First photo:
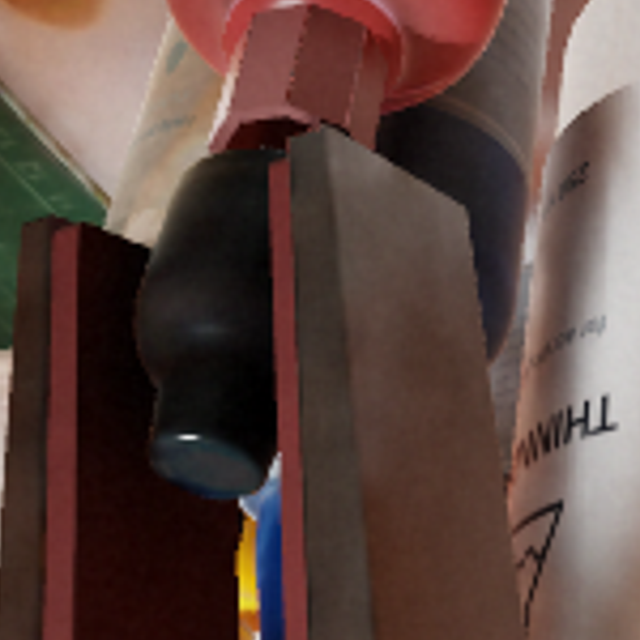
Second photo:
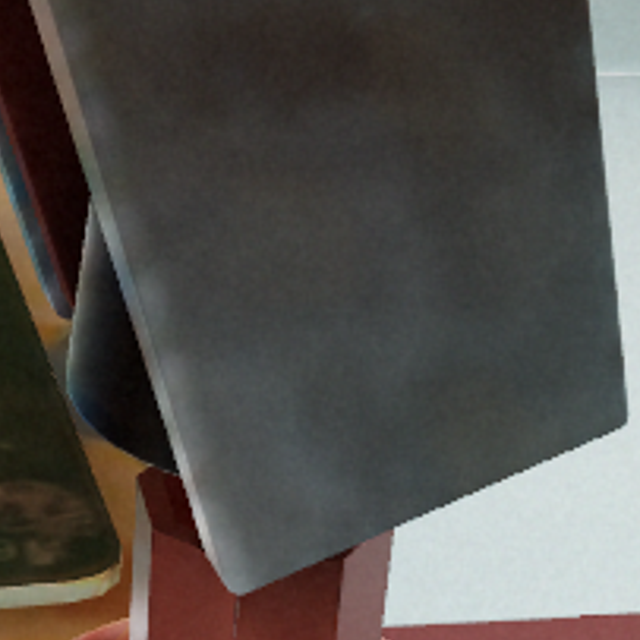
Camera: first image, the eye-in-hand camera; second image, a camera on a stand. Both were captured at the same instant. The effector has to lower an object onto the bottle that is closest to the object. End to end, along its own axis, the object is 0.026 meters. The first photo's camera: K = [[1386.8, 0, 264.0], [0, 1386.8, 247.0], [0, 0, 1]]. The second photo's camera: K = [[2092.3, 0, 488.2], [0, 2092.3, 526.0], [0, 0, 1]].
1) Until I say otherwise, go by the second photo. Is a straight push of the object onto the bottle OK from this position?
Not yet. Swing the object's back end 5° left, pivoting on its leading end. Move the object 1.8 mm right. Then slide it straight on.
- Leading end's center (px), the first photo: [275, 219]
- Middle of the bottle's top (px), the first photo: [287, 157]
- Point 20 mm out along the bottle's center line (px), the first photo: [243, 347]
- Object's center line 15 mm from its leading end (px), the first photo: [239, 355]
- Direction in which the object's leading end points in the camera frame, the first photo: [0.20, -0.76, 0.61]
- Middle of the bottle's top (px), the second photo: [266, 496]
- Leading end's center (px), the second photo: [240, 404]
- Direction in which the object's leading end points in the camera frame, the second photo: [-0.21, 0.83, 0.51]
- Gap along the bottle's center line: 5.5 mm
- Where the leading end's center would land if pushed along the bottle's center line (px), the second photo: [233, 490]
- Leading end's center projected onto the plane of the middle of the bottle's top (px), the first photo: [287, 170]
